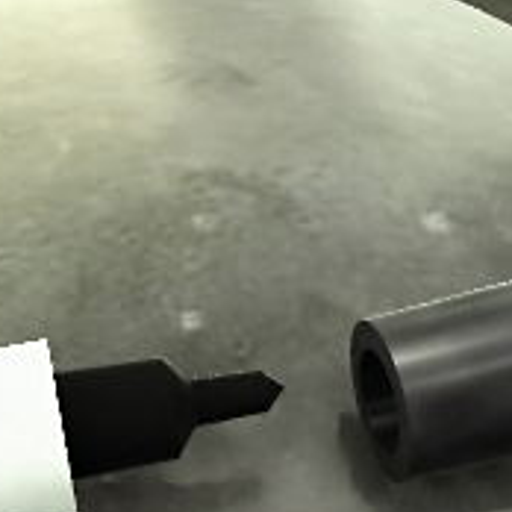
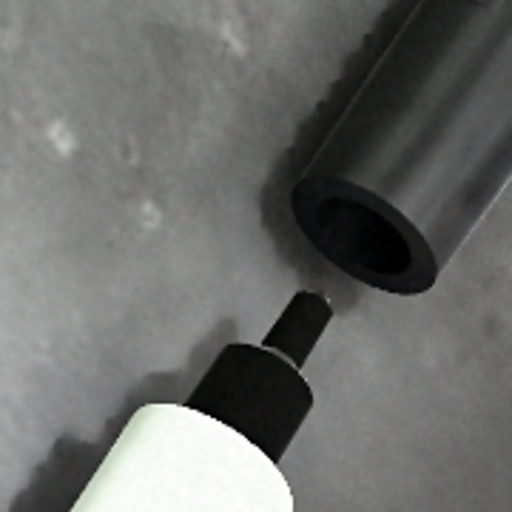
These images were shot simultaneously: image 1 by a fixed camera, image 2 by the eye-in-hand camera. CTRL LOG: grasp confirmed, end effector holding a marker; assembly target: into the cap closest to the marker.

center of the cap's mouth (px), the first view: (379, 402)
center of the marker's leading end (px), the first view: (284, 387)
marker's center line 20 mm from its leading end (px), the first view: (72, 425)
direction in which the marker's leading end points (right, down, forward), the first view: [0.97, -0.17, 0.15]
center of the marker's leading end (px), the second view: (323, 290)
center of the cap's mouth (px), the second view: (363, 236)
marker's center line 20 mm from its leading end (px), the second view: (216, 457)
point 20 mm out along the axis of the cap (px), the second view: (251, 394)
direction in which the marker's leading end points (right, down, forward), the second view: [0.47, -0.67, 0.58]
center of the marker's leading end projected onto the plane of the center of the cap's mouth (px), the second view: (372, 220)
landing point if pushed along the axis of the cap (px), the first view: (373, 366)
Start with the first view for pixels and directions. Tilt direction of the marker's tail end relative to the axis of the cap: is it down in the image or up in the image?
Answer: up
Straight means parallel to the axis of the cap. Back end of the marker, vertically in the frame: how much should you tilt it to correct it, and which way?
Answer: 3°, down
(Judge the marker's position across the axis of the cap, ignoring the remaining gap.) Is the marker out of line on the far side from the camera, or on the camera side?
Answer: On the camera side, 1.0 mm.
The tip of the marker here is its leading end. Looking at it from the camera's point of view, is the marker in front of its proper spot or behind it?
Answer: front
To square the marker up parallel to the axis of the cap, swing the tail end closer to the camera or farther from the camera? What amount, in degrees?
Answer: farther, 3°
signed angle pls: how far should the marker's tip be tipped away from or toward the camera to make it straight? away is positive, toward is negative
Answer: -3°
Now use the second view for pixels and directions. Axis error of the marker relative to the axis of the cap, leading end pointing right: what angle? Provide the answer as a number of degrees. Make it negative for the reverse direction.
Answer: -2
